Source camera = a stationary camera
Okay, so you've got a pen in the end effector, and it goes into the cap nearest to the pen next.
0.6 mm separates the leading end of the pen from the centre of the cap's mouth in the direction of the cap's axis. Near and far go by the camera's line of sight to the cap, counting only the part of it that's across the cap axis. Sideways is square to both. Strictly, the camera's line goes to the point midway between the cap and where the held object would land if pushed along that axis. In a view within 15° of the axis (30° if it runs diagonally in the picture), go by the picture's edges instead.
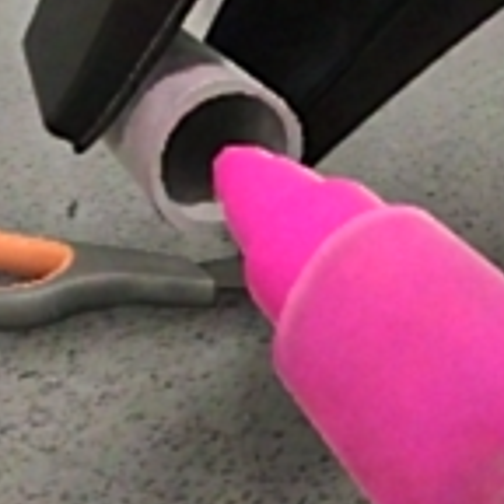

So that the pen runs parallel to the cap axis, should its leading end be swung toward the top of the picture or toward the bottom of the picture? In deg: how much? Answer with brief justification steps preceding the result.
Leading end at (225, 159)
30 mm back along its center line: (409, 346)
If it were straight, that would be at (412, 342)
The difference has a component of 4.5 px toward the bottom of the picture
At about 15.86 px/mm, that's 4.5 / 15.86 = 0.3 mm
Its rear end leans asin(0.3 / 30) = 1° that way, so its leading end points toward the top of the picture
So: 1° down
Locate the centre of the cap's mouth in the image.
(225, 158)
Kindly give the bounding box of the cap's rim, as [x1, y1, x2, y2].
[160, 91, 287, 221]
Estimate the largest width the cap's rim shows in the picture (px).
140
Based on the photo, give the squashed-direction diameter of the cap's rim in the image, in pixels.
116
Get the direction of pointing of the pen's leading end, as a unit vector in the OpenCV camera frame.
[-0.29, -0.38, 0.88]
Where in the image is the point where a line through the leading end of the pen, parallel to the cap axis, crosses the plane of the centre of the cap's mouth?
(223, 156)
